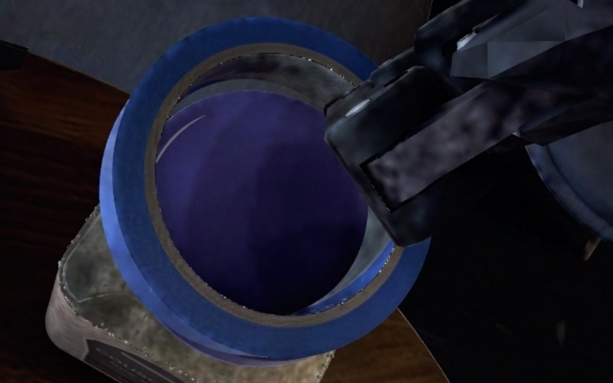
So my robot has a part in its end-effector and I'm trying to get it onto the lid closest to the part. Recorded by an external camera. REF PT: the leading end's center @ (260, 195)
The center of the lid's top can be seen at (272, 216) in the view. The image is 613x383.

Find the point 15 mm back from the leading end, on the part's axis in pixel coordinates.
(277, 186)
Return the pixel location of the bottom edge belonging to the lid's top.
(269, 361)
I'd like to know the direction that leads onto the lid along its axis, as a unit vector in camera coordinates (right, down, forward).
[-0.36, 0.31, 0.88]
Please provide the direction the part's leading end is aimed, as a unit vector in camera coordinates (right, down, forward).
[-0.40, 0.18, 0.90]
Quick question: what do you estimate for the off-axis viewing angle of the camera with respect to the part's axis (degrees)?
23°
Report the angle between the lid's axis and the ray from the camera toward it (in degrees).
25°
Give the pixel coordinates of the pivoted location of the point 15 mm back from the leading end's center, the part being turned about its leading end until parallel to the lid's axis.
(275, 179)
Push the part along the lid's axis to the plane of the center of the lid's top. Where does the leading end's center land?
(249, 206)
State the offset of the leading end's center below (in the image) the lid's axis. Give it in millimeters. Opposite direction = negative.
-2.6
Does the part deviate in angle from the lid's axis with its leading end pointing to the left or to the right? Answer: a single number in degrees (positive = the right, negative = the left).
-3
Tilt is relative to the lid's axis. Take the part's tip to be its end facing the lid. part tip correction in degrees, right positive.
3
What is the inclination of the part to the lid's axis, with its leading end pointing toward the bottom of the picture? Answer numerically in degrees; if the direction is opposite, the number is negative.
-7
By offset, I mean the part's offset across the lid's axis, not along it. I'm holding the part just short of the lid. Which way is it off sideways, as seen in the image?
Left.
